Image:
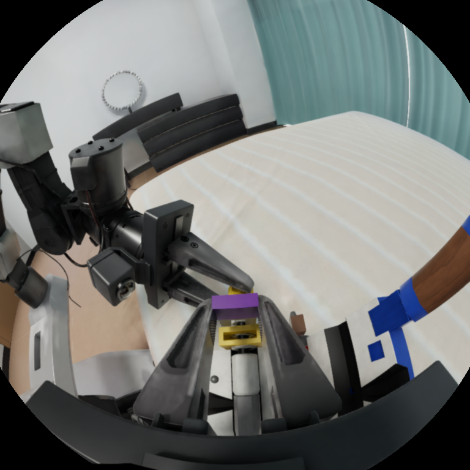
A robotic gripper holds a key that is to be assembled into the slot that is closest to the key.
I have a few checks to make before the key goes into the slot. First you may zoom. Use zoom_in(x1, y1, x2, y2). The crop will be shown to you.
zoom_in(160, 280, 260, 380)
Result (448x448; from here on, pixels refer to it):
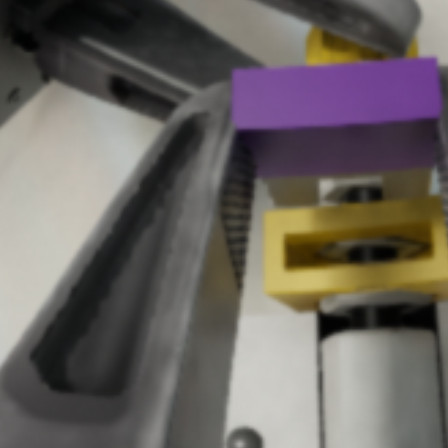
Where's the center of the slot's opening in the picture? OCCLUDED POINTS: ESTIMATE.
[357, 247]
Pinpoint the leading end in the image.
[352, 197]
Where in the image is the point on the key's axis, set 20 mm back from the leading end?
[345, 157]
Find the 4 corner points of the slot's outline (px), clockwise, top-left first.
[284, 234], [431, 221], [434, 258], [284, 270]
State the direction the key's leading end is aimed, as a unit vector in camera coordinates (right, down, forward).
[0.06, 0.69, 0.72]
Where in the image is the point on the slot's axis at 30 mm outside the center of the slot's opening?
[310, 200]
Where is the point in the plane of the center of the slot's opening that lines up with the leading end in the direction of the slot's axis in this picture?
[361, 209]
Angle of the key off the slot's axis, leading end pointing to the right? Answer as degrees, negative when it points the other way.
-9.5
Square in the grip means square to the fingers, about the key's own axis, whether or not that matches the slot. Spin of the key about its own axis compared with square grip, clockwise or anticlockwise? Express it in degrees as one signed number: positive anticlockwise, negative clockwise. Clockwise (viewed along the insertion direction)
0.6
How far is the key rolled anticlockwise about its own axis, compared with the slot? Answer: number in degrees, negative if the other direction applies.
0.7
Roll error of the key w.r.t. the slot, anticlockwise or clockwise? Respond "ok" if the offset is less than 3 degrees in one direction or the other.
ok
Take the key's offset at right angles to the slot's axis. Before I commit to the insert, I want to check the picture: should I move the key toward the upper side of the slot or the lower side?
Move it toward the lower side in the picture.
